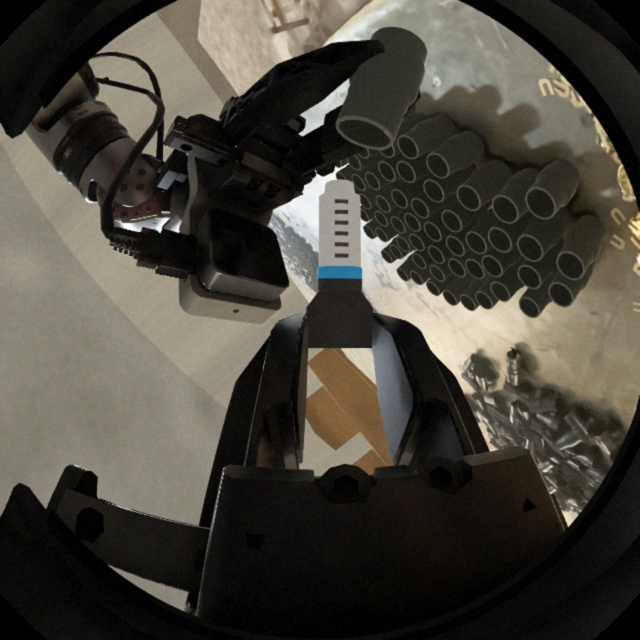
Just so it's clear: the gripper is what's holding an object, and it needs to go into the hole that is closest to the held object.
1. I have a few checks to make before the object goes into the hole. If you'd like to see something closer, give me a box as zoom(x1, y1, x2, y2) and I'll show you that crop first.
zoom(190, 30, 490, 330)
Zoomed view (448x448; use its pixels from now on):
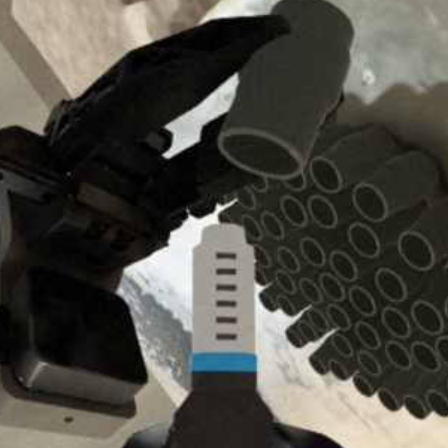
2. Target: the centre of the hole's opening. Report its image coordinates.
(259, 156)
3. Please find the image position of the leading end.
(223, 230)
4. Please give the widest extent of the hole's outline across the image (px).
81
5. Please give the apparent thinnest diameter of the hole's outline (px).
36
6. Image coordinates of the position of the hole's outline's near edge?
(267, 138)
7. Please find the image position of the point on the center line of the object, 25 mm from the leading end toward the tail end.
(223, 332)
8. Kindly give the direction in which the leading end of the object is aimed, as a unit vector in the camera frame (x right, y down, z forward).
[0.00, -0.99, -0.13]
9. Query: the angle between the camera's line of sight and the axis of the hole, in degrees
61
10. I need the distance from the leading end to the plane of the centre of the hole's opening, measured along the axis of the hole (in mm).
18.1
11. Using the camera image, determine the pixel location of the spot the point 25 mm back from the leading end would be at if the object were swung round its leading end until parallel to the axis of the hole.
(188, 326)
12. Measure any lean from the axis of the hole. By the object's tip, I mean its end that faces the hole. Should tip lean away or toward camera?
toward
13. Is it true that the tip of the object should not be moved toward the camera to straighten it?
No
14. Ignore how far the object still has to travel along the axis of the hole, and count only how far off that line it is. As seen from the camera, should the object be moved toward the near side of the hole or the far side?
near
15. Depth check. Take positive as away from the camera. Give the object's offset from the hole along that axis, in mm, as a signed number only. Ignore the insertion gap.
+8.3
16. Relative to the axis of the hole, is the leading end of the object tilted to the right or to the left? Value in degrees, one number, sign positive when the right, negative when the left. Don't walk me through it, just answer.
-19
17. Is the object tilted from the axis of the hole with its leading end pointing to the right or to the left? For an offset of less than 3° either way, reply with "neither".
Left
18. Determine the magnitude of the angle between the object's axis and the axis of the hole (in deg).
19
